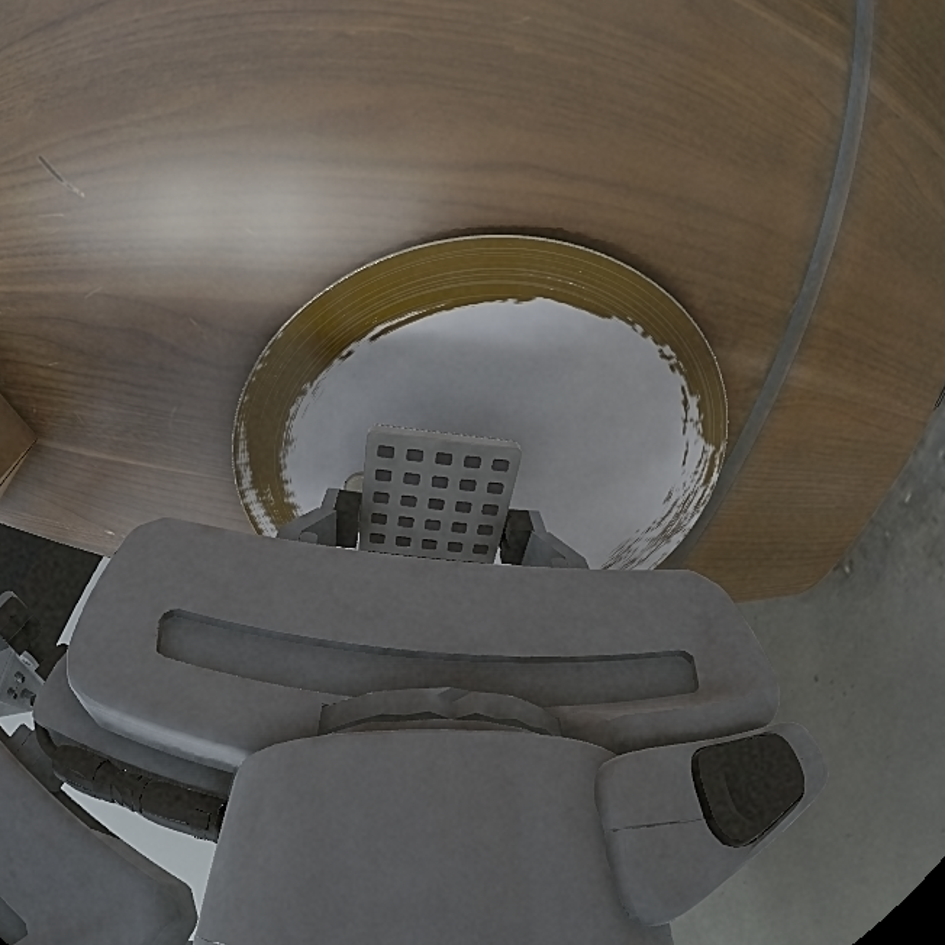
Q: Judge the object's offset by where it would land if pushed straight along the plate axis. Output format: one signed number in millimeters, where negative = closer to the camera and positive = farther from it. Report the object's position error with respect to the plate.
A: -25.4
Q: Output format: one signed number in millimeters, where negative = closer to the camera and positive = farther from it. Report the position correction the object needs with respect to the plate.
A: 25.4
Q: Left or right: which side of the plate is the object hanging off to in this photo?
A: left
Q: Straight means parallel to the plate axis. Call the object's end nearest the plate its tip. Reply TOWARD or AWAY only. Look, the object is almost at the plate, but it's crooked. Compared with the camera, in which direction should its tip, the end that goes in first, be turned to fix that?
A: TOWARD
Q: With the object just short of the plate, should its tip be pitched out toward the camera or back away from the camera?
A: Out toward the camera
